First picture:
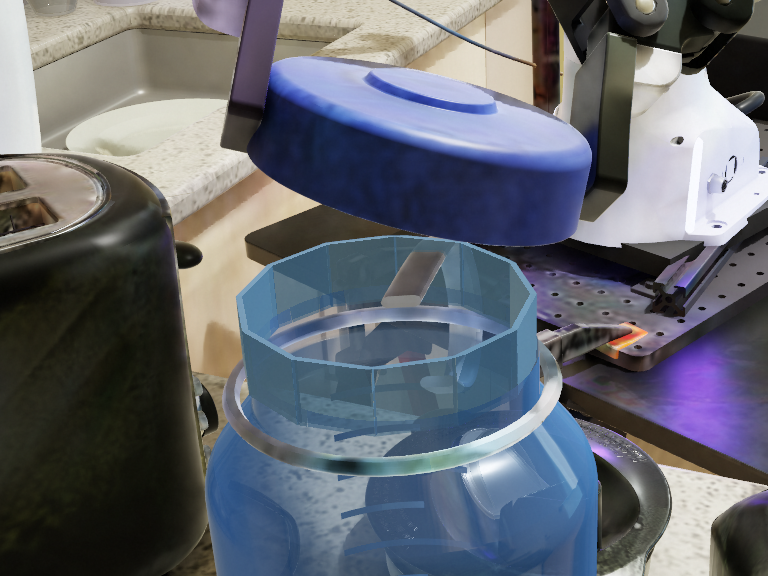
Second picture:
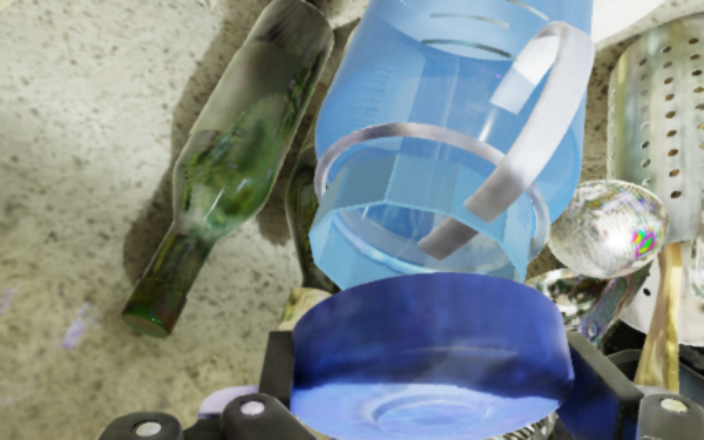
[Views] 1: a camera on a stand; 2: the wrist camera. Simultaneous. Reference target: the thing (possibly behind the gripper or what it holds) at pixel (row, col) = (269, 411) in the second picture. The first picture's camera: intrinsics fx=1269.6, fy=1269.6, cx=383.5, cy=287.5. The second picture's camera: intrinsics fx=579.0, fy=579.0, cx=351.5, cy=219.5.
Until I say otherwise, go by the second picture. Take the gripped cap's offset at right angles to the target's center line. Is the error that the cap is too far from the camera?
No
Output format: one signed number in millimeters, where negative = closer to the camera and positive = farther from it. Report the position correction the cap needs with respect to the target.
5.1
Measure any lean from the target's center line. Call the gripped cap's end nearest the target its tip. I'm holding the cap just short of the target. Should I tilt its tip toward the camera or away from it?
Toward the camera.
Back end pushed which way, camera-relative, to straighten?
Away from the camera.
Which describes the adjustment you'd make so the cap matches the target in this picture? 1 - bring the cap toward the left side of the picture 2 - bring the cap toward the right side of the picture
1
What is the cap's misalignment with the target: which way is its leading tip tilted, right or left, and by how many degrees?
Left, 16 degrees
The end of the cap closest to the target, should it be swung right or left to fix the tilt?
It should be swung right.
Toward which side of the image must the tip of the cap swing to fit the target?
Right
